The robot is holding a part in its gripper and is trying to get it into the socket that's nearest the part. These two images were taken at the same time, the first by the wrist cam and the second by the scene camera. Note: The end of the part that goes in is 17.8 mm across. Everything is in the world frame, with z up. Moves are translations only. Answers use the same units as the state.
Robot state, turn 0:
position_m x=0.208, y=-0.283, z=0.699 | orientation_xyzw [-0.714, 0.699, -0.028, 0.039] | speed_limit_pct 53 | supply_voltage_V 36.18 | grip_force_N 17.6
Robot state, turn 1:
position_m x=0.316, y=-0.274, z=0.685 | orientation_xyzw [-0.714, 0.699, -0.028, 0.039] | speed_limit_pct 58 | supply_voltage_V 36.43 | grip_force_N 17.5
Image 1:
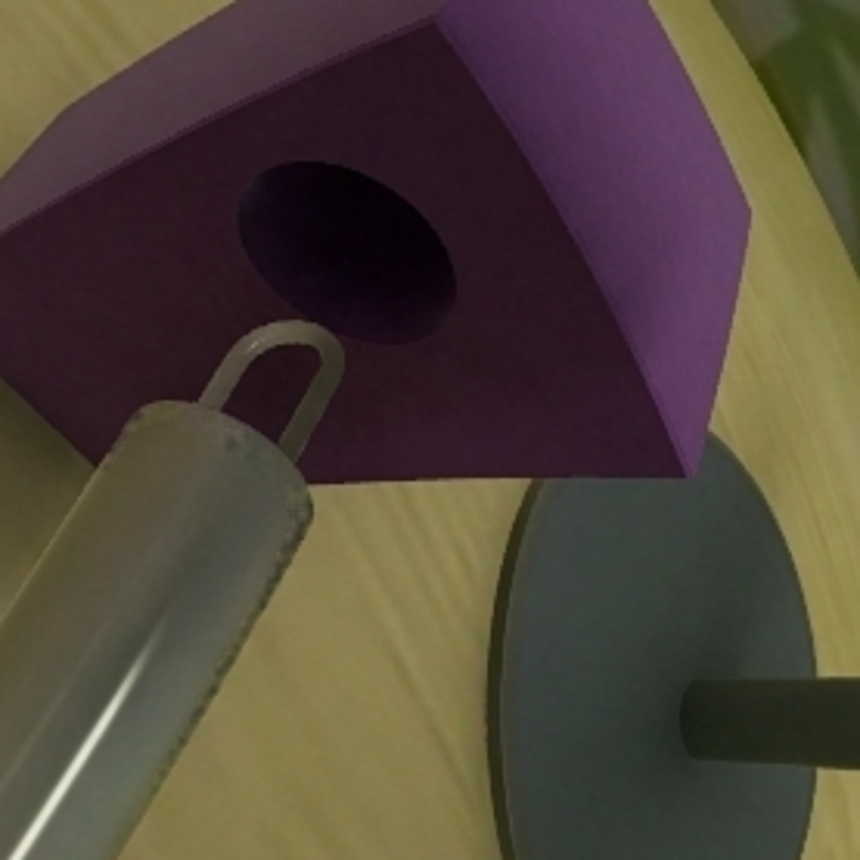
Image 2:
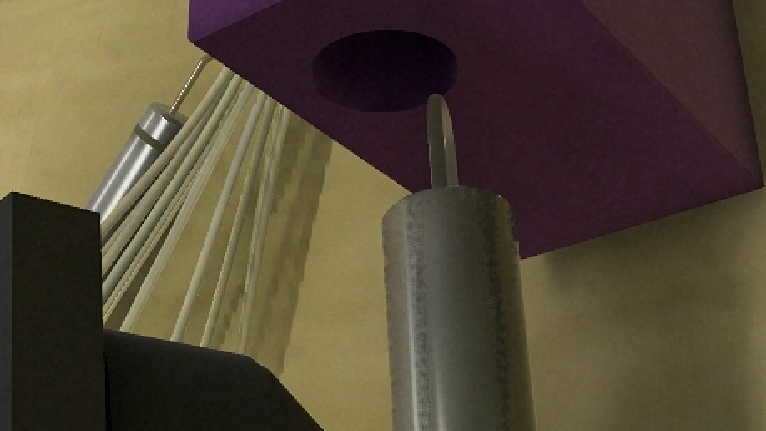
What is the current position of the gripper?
x=0.316, y=-0.274, z=0.685
